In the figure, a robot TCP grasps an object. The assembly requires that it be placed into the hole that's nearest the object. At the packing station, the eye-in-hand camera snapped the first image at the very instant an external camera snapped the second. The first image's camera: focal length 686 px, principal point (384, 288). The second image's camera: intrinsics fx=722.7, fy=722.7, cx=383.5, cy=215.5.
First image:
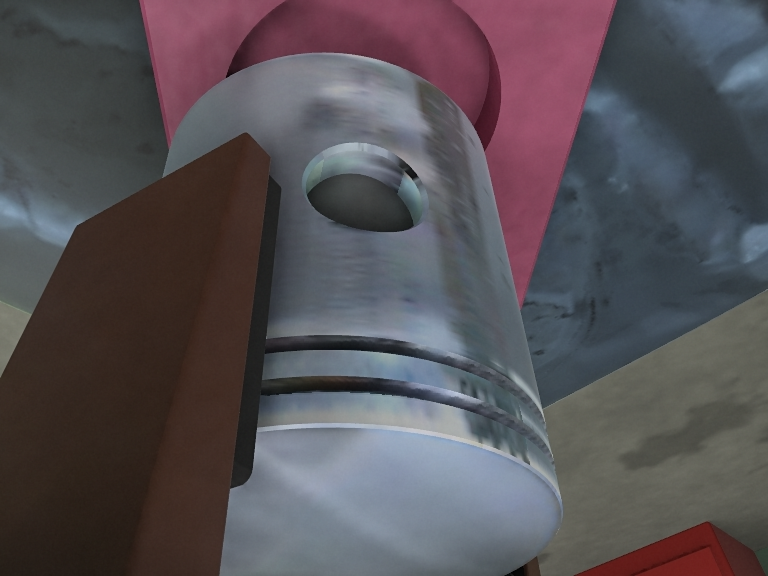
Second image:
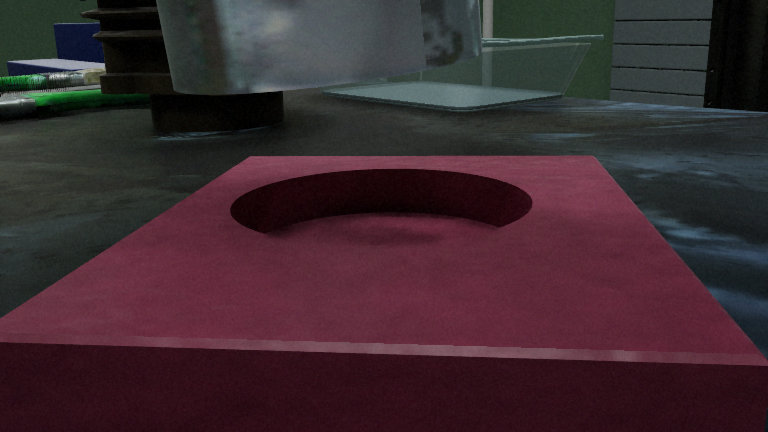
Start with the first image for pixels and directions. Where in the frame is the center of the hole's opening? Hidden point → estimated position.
(364, 117)
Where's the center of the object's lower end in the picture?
(330, 196)
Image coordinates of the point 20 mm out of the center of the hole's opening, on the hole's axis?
(376, 178)
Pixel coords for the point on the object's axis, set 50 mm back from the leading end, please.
(328, 453)
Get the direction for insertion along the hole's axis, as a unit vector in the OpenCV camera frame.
[-0.13, -0.72, 0.68]
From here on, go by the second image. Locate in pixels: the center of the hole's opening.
(381, 199)
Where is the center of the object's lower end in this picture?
(329, 66)
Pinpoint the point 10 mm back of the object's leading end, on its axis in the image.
(321, 10)
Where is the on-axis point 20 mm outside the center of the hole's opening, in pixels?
(378, 94)
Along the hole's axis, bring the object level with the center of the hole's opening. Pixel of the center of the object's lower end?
(335, 198)
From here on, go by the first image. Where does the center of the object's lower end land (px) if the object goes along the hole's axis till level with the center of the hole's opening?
(320, 117)
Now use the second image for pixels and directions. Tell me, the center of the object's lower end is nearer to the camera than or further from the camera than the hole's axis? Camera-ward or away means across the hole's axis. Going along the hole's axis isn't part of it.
Further
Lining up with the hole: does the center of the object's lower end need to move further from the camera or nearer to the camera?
Nearer
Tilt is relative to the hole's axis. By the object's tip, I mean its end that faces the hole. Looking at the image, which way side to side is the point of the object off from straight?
Right
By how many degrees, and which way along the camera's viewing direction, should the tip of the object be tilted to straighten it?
2° toward the camera
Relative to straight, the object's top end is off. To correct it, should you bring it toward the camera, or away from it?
away
